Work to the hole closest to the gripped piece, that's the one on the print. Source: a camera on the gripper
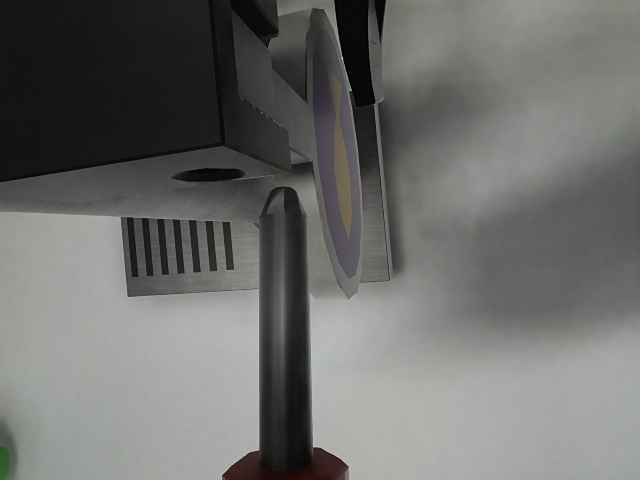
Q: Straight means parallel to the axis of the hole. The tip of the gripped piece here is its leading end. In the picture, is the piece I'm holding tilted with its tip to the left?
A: No
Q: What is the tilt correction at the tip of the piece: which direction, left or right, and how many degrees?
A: Left, 5.1°
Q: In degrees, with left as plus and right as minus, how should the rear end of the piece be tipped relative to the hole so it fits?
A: -5.1°
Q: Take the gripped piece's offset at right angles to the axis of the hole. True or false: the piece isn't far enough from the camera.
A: False
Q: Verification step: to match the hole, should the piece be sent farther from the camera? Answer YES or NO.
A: NO
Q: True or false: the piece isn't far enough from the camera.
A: False
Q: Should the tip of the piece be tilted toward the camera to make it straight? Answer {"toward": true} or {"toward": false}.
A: {"toward": true}
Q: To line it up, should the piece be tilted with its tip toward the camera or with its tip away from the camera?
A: Tilt it 9.2° with its tip toward the camera.
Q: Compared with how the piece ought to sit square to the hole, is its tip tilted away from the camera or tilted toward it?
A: Away from the camera
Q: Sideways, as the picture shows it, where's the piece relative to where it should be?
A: Too far right
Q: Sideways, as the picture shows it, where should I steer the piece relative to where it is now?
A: Further left
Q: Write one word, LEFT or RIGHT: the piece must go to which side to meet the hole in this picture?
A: LEFT
